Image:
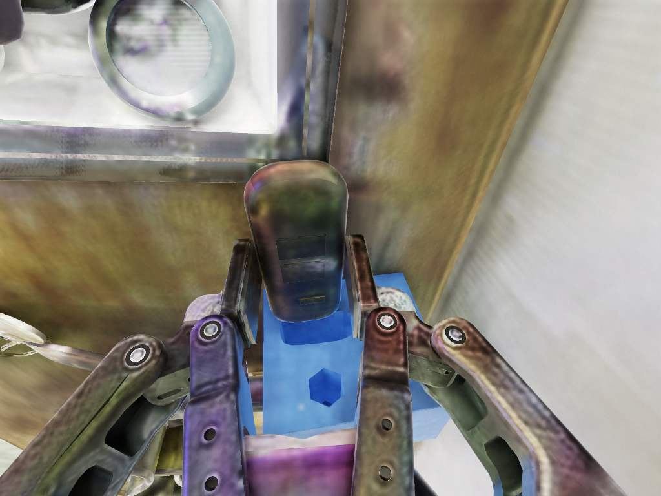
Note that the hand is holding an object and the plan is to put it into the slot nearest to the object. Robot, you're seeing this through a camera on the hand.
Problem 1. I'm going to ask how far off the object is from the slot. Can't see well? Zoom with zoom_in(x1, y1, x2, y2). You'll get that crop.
zoom_in(190, 100, 480, 390)
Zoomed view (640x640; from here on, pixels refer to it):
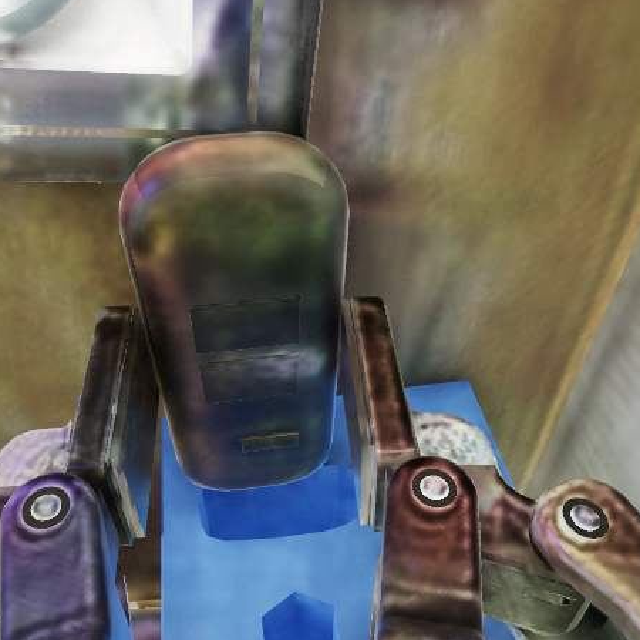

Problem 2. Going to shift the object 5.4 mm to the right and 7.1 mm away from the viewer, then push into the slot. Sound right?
No. That move goes the wrong way. Swing the object's back end 6° away from the viewer, pivoting on its leading end. Shift the object 5.4 mm to the right and 7.1 mm toward the viewer. Then slide it straight in.
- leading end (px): (257, 472)
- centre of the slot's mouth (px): (282, 503)
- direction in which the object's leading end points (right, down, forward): [-0.01, 0.66, 0.75]
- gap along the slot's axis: 3.1 mm
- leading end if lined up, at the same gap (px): (281, 495)
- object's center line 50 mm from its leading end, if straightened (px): (243, 321)
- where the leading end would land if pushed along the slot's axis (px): (258, 480)
